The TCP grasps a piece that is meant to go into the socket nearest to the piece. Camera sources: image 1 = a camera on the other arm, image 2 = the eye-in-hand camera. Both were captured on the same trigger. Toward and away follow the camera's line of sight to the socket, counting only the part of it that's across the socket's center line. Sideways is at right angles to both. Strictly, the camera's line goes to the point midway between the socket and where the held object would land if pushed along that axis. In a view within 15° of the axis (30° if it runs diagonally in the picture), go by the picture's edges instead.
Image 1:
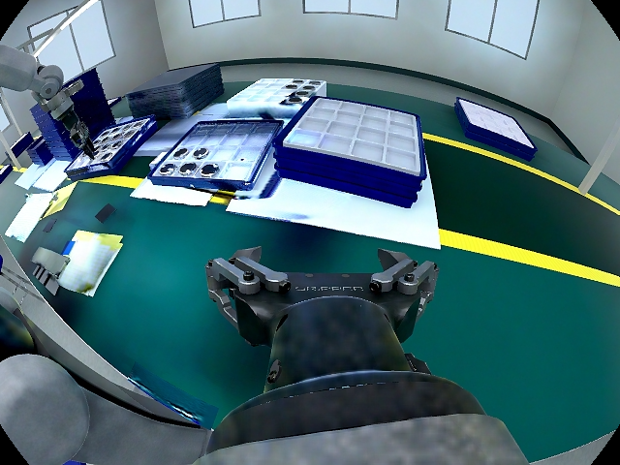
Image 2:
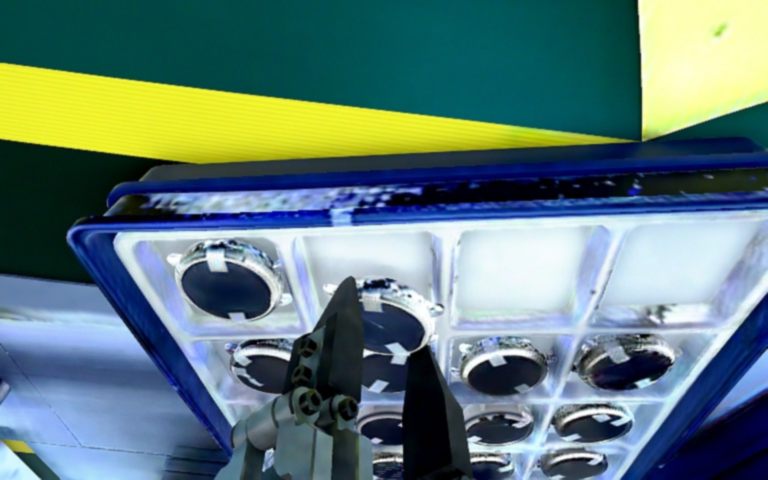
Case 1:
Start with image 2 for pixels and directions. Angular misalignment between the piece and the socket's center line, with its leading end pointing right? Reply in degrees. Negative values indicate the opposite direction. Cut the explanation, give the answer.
+8.2
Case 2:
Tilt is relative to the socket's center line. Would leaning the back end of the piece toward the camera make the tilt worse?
No
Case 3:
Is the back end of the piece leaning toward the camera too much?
No
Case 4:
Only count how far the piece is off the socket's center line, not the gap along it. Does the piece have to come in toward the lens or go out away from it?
in
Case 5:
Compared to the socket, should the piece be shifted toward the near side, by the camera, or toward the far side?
Toward the near side, 8.1 mm.
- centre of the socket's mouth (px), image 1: (95, 159)
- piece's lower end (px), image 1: (95, 156)
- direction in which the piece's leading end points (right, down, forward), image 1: [-0.14, 0.66, 0.74]
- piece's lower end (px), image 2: (384, 305)
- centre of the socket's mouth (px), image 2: (369, 286)
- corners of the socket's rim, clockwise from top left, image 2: (287, 235), (439, 231), (437, 328), (314, 329)
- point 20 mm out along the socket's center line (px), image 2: (365, 324)
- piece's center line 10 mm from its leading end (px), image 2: (379, 324)
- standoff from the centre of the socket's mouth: 3.0 mm
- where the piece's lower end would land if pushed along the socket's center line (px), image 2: (384, 300)
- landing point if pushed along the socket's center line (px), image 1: (95, 157)
